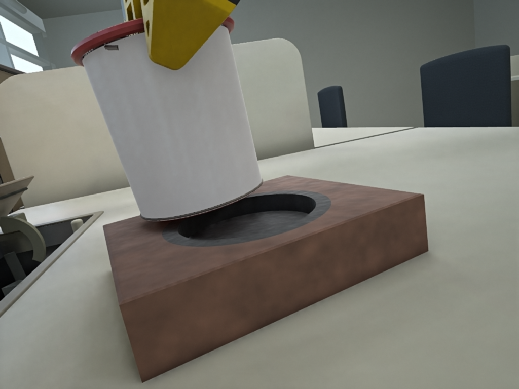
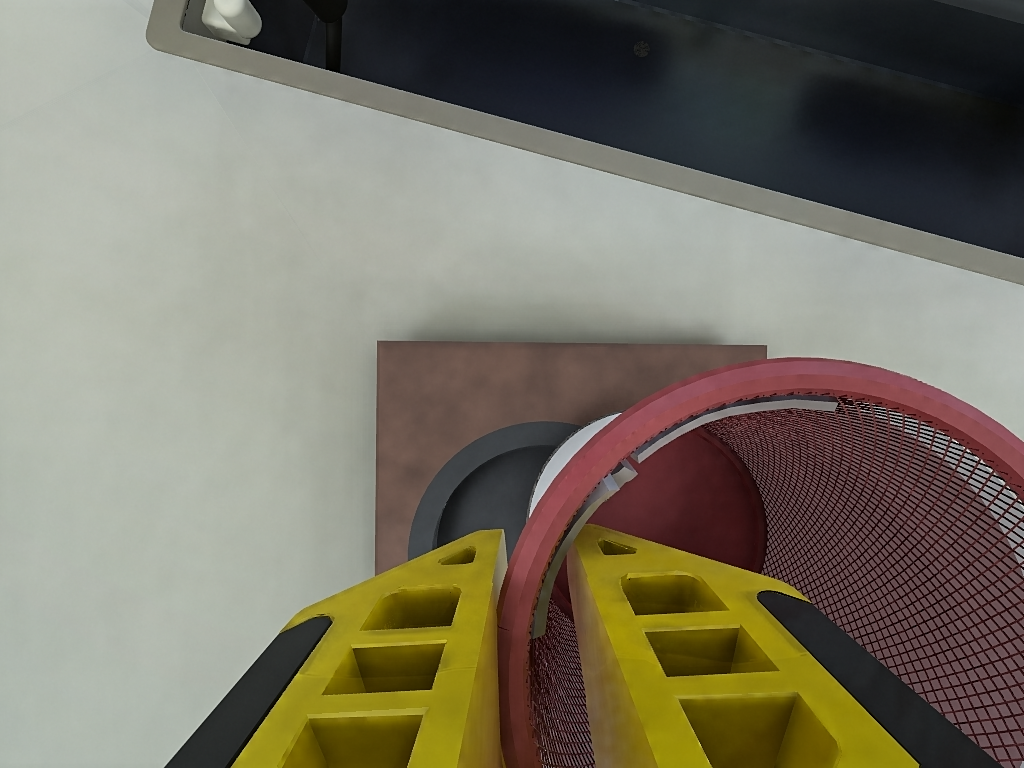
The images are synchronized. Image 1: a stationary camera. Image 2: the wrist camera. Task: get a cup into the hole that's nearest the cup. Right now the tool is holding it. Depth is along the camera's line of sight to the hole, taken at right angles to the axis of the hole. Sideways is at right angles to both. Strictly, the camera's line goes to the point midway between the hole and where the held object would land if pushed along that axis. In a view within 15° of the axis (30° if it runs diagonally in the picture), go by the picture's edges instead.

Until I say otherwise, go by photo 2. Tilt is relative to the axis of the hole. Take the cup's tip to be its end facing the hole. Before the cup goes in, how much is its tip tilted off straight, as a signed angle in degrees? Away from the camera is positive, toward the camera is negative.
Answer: +3.9°

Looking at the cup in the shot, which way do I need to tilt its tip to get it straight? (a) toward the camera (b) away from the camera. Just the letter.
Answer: a

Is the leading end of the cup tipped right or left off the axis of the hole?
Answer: left

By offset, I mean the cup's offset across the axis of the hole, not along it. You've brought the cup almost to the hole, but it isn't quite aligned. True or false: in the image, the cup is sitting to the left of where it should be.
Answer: False

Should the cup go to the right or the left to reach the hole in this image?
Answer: The left
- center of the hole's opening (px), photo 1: (246, 213)
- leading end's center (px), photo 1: (203, 198)
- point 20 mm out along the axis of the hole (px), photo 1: (240, 179)
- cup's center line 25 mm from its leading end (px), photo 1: (192, 161)
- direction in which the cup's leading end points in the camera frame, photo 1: [0.24, 0.94, 0.25]
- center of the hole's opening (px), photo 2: (545, 559)
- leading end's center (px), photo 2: (646, 528)
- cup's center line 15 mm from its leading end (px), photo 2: (658, 539)
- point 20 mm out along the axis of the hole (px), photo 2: (548, 582)
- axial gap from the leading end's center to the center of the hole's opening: 8 mm
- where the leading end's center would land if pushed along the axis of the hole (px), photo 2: (640, 521)
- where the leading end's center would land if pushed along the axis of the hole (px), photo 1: (206, 210)

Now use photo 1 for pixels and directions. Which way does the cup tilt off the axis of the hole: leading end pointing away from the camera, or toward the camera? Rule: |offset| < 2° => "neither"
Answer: neither

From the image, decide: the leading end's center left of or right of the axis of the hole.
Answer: left

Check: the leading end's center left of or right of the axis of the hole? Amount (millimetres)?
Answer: 24 mm left
